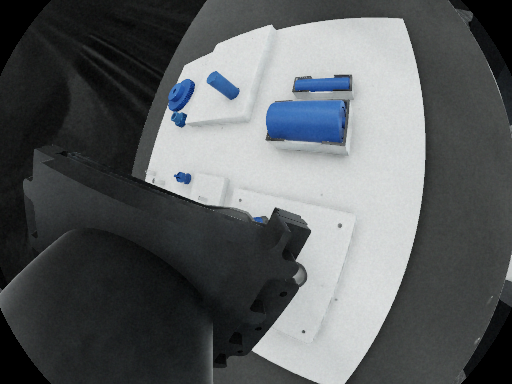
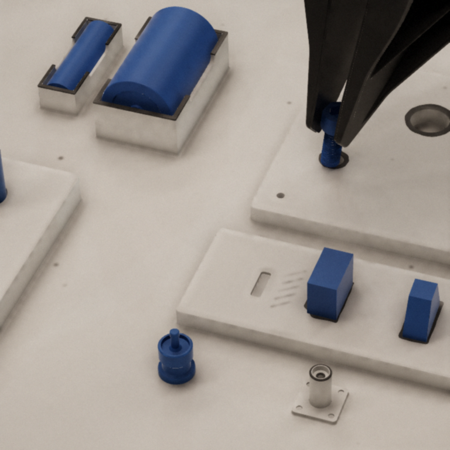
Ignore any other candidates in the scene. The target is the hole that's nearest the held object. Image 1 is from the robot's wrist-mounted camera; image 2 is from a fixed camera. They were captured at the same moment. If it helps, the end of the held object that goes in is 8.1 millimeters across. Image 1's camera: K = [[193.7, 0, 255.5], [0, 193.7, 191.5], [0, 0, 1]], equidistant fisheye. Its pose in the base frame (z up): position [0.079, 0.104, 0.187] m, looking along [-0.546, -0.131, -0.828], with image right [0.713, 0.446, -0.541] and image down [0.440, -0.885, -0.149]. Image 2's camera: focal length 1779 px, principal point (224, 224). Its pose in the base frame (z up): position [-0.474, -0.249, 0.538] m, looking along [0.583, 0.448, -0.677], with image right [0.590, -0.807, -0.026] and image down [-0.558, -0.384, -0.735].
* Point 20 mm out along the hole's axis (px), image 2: (334, 122)

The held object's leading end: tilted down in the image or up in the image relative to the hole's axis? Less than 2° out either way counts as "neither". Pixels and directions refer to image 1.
Up

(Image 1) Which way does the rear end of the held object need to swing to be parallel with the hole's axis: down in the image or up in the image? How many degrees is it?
Up, 6°
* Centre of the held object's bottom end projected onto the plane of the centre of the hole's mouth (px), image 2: (329, 163)
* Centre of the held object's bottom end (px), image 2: (329, 162)
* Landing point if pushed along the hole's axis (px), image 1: (259, 221)

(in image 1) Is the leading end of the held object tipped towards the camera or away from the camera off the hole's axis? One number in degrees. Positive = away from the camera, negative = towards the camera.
-3
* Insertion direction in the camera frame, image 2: [0.03, 0.74, 0.68]
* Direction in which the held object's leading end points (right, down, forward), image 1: [0.59, 0.05, 0.81]

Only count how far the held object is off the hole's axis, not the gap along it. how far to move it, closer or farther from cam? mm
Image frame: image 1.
closer, 3.3 mm

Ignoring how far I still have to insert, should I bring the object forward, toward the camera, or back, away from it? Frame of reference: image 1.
I should bring it forward.
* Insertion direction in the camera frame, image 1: [0.54, 0.15, 0.83]
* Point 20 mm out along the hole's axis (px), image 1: (249, 223)
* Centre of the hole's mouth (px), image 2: (333, 159)
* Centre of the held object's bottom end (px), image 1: (258, 221)
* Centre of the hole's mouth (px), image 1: (262, 223)
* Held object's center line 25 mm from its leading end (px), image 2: (336, 118)
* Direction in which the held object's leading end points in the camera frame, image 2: [-0.07, 0.69, 0.72]

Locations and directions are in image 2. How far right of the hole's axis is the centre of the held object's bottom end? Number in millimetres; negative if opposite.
-1.6

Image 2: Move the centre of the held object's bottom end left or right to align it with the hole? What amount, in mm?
Right, 1.6 mm
